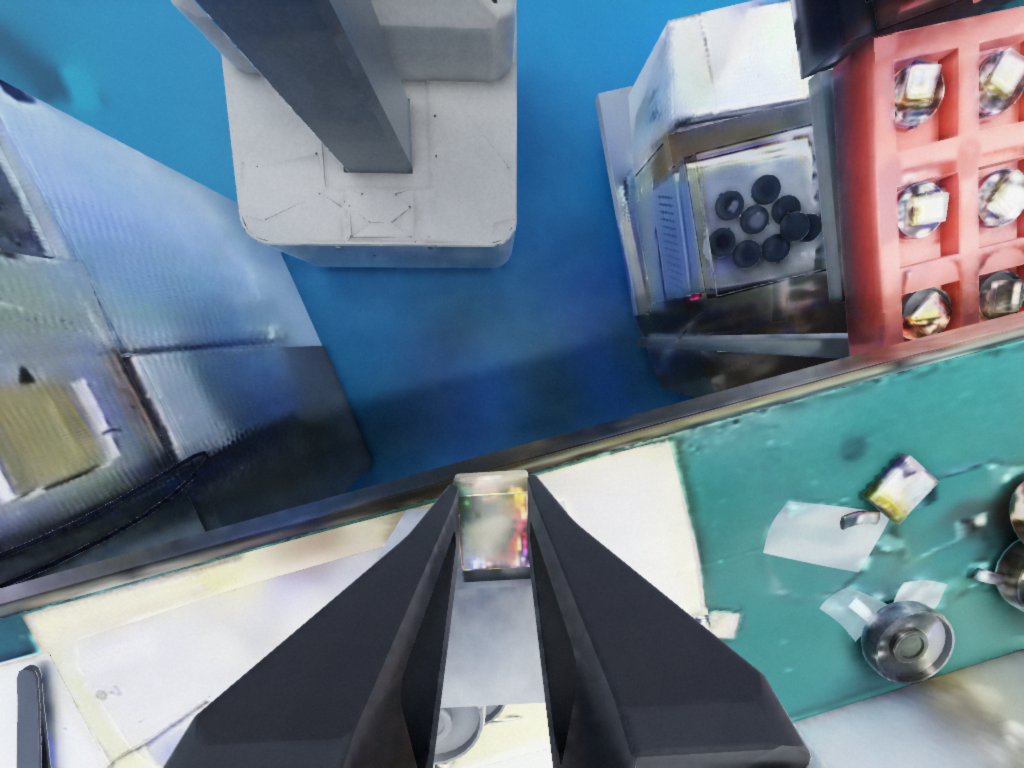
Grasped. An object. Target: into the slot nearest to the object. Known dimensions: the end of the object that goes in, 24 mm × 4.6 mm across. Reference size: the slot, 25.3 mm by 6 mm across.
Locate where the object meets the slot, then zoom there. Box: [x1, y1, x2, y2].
[410, 450, 570, 610]
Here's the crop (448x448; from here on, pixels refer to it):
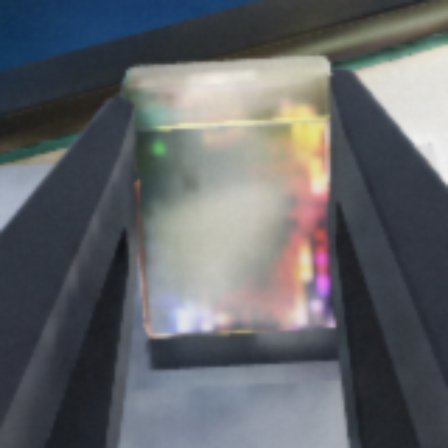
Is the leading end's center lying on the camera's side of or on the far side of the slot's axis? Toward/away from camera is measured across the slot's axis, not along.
Far side
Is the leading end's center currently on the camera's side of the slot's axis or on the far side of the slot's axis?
Far side
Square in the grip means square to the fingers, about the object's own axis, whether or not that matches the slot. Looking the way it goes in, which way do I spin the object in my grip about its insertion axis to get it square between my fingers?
Counterclockwise
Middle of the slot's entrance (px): x=248, y=347
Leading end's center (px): x=245, y=323
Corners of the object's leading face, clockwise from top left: x=150, y=315, x=341, y=304, x=344, y=330, x=145, y=342
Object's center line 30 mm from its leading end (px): x=228, y=93
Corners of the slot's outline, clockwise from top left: x=147, y=335, x=351, y=324, x=354, y=359, x=139, y=371
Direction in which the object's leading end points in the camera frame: [0.06, 0.99, 0.16]
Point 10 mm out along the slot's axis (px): x=242, y=271
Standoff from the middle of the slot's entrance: 1.9 mm
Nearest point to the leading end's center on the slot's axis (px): x=247, y=332
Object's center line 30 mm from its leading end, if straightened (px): x=227, y=91
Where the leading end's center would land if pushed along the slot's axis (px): x=246, y=337
